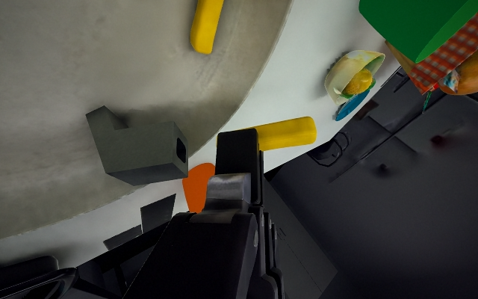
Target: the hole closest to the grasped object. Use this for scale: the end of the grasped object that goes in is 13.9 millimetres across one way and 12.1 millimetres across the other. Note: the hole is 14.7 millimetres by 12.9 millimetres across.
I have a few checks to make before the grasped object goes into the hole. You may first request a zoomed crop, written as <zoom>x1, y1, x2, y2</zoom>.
<zoom>130, 70, 330, 270</zoom>
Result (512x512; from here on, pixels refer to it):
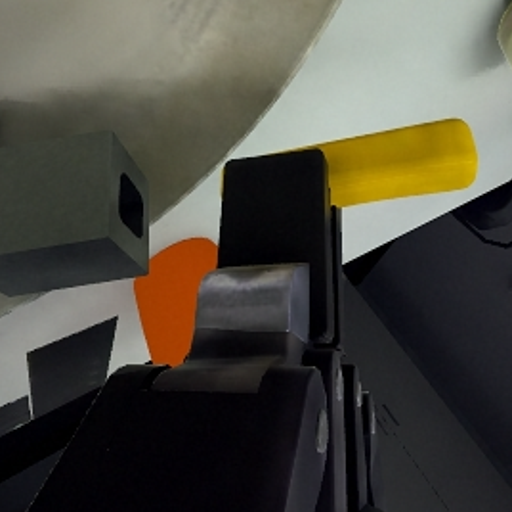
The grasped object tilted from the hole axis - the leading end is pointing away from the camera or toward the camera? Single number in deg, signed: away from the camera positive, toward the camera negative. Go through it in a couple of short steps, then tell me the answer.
If it were straight, the grasped object would be seen about 82° from end-on
It's seen about 70° from end-on
Its rear end leans 82 - 70 = 12° toward the camera, so its leading end points away from the camera
Answer: 12
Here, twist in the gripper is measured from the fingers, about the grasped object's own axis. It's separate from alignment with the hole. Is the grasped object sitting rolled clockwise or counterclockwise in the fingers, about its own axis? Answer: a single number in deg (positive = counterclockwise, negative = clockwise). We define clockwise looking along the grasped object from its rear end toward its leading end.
-1
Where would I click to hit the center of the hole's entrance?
[131, 206]
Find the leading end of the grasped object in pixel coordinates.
[225, 193]
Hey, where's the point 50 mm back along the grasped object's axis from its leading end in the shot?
[453, 155]
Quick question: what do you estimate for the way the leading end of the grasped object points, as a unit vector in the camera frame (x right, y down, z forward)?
[-0.96, 0.15, 0.24]
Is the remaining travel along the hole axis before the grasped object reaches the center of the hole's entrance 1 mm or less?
No
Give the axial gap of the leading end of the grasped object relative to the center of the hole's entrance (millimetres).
21.9 mm
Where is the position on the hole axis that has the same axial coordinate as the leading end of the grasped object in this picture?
[225, 191]
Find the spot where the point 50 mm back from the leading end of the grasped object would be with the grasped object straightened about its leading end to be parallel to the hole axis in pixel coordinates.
[443, 158]
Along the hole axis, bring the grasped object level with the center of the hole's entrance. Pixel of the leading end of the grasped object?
[132, 209]
